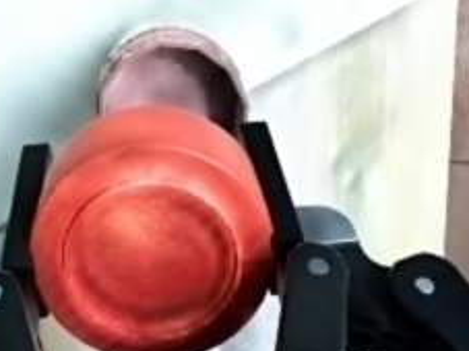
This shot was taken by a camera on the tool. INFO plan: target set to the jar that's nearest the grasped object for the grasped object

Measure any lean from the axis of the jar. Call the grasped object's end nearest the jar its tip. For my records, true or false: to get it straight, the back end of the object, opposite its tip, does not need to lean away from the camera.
True

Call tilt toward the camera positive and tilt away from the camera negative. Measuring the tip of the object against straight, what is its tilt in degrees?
+9.6°

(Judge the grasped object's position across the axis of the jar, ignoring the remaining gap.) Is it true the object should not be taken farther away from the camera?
Yes

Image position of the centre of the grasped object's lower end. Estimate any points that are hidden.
(151, 209)

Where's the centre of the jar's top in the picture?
(172, 117)

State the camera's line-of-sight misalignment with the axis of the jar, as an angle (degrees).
13.3

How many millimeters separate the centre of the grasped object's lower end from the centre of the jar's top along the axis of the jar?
Can't tell exactly from nearly end-on: about 23 to 43 mm. A side view would settle it.

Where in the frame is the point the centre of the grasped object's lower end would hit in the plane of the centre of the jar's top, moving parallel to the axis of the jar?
(152, 161)

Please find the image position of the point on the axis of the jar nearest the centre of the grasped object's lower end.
(178, 154)

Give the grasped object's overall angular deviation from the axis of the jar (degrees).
9.6
